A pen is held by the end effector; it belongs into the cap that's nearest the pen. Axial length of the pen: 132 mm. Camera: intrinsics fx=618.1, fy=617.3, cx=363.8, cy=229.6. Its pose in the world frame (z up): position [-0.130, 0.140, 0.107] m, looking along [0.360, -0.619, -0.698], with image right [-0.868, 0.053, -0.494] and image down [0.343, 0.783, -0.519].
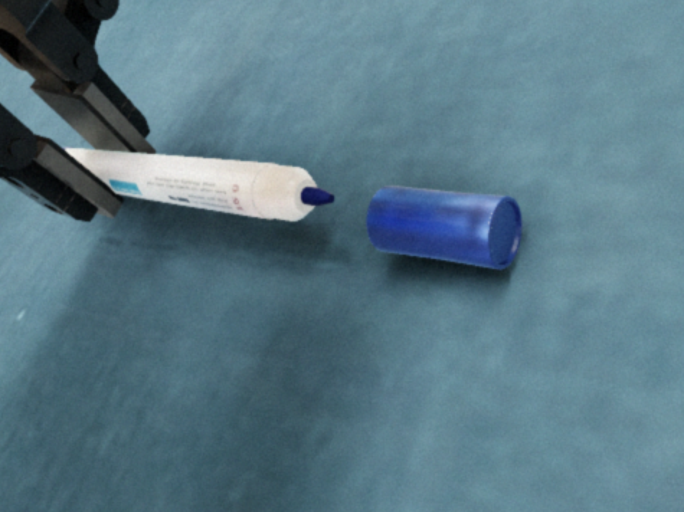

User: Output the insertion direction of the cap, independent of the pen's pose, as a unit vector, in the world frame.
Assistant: [-0.86, 0.51, 0.00]
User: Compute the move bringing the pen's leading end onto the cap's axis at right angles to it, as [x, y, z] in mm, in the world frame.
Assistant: [-0.3, -0.4, -7.4]
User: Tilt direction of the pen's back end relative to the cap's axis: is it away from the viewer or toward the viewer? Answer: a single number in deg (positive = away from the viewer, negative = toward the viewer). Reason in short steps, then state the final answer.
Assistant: Leading end at (331, 198)
50 mm back along its center line: (200, 182)
If it were straight, that would be at (200, 185)
The difference has a component of 0.3 px toward the viewer
At about 2.98 px/mm, that's 0.3 / 2.98 = 0.1 mm
Its back end leans asin(0.1 / 50) = 0° that way
=> 0
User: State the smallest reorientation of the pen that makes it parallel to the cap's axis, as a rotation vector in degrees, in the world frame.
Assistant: [0, 0, 1]
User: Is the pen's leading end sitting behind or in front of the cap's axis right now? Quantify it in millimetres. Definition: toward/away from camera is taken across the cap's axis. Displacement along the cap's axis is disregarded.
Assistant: In front, 6.7 mm
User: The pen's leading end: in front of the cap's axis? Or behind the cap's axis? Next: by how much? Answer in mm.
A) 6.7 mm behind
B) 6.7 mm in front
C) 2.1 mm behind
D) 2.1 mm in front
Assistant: B
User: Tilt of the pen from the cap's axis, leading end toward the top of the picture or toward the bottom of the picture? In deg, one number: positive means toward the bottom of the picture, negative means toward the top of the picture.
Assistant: 1
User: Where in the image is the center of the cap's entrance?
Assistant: (386, 218)
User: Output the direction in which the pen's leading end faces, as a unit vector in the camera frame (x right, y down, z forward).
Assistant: [0.77, 0.12, -0.63]
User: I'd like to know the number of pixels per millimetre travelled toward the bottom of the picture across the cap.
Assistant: 4.4
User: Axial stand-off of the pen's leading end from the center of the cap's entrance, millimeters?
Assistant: 11.3 mm
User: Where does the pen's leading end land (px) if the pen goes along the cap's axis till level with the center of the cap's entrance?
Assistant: (369, 202)
